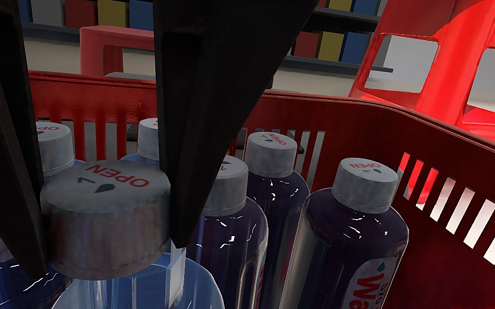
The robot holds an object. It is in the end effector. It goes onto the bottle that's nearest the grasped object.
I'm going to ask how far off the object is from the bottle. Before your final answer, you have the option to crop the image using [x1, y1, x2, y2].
[0, 39, 270, 309]
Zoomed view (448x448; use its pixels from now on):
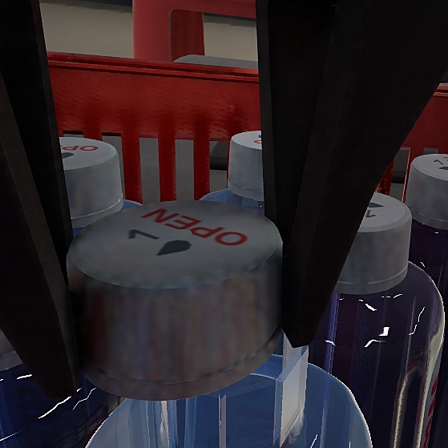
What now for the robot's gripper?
Move the object 8 mm right and 2 mm away from the camera. Then guide it straight on.
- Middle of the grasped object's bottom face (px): [186, 334]
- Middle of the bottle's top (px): [234, 344]
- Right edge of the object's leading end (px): [280, 324]
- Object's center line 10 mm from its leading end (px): [184, 285]
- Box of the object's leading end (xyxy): [77, 285, 281, 402]
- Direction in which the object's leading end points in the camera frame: [-0.12, 0.93, 0.36]
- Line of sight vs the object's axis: 54 degrees
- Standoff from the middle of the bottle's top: 5 mm
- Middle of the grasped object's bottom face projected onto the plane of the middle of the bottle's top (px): [187, 356]
